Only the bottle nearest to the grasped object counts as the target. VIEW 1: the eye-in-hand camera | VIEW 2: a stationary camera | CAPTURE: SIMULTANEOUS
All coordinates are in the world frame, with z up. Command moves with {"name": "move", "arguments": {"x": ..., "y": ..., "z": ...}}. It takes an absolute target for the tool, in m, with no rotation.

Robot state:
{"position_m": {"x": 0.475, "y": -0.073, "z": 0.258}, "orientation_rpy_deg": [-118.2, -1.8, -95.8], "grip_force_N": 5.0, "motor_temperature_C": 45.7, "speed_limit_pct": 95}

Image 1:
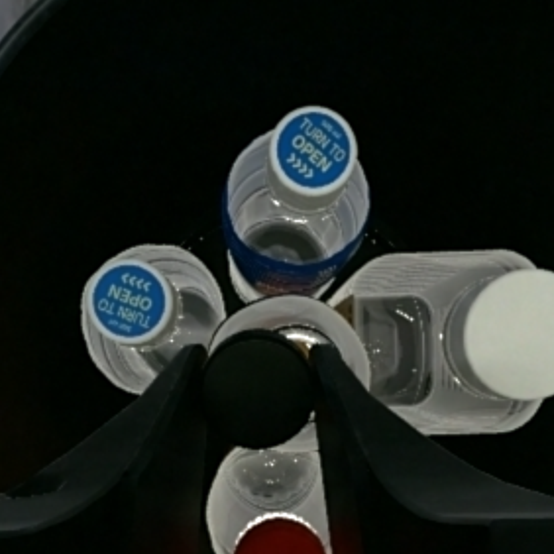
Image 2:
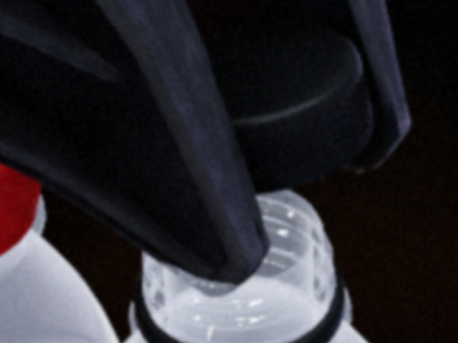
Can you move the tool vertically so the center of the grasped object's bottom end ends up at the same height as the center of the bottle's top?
{"name": "move", "arguments": {"x": 0.475, "y": -0.073, "z": 0.249}}

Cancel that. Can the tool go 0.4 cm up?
{"name": "move", "arguments": {"x": 0.475, "y": -0.073, "z": 0.262}}
